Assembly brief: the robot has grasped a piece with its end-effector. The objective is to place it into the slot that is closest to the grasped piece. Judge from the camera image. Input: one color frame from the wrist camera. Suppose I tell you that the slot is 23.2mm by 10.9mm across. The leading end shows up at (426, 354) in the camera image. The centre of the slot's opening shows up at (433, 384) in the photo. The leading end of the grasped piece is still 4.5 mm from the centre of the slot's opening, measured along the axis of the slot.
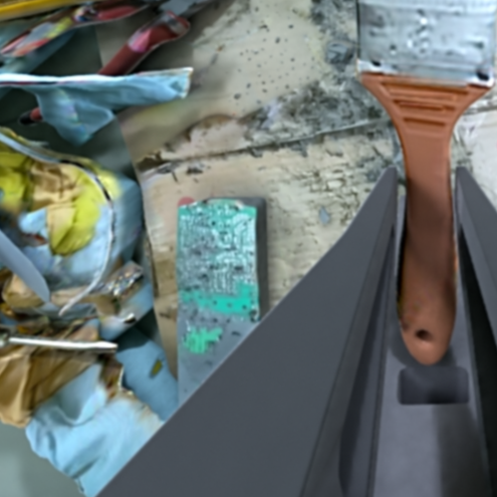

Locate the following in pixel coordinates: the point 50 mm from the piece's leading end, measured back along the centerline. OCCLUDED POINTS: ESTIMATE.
(425, 223)
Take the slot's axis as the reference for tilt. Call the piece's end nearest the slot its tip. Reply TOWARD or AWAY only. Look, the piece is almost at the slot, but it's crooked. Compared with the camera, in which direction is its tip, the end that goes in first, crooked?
AWAY
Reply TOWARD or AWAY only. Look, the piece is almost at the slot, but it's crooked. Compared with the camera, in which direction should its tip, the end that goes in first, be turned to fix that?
TOWARD
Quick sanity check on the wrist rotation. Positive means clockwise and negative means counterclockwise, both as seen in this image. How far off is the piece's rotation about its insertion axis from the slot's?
13°
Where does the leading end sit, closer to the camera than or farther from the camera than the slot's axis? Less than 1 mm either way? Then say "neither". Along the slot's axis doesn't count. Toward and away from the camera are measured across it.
Farther
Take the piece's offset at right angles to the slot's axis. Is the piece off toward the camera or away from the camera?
away from the camera
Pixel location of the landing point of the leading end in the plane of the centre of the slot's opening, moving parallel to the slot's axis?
(427, 367)
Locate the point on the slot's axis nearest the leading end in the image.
(433, 370)
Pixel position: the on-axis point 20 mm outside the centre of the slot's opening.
(432, 322)
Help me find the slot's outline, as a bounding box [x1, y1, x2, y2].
[396, 366, 471, 405]
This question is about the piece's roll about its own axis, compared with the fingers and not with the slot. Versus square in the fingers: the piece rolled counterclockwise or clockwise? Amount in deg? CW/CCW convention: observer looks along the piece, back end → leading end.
Clockwise, 12°
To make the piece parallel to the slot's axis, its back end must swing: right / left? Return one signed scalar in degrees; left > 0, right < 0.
+1
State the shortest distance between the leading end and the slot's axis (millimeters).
5.5 mm
